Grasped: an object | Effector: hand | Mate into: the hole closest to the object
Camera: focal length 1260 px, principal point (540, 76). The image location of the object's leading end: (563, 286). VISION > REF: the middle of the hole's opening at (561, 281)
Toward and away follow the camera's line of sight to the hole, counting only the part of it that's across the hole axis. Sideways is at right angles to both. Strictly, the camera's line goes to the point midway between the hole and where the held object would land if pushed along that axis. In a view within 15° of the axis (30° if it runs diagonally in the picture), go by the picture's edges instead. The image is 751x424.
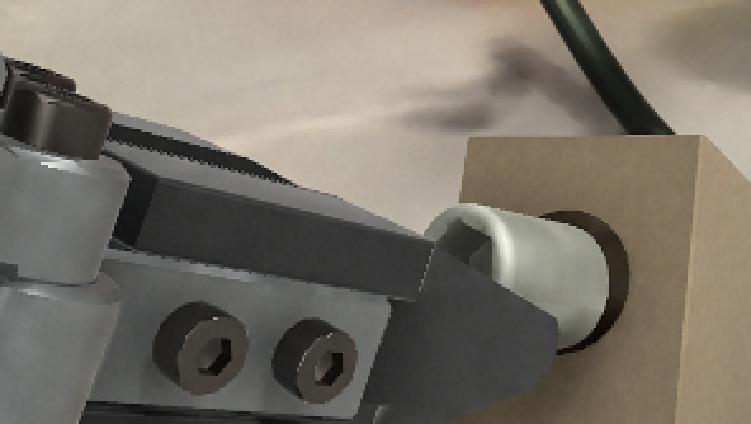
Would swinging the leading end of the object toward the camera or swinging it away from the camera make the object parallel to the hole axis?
Away

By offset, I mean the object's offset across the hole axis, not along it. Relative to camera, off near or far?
Near

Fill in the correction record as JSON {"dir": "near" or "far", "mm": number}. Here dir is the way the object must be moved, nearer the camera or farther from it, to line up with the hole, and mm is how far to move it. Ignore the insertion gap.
{"dir": "far", "mm": 2}

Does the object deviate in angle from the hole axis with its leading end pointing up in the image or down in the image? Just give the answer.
Up

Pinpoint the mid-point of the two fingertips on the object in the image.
(509, 329)

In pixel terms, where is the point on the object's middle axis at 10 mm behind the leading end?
(505, 277)

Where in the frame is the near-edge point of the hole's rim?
(621, 312)

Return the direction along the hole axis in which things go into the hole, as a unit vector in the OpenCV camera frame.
[0.40, 0.34, 0.85]

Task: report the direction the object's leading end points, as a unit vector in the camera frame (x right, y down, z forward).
[0.63, 0.23, 0.74]

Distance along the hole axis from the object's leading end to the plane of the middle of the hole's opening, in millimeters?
2 mm

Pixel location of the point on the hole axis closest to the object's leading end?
(553, 276)

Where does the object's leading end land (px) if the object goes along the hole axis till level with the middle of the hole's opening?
(570, 290)

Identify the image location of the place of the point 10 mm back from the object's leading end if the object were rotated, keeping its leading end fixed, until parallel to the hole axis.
(526, 267)
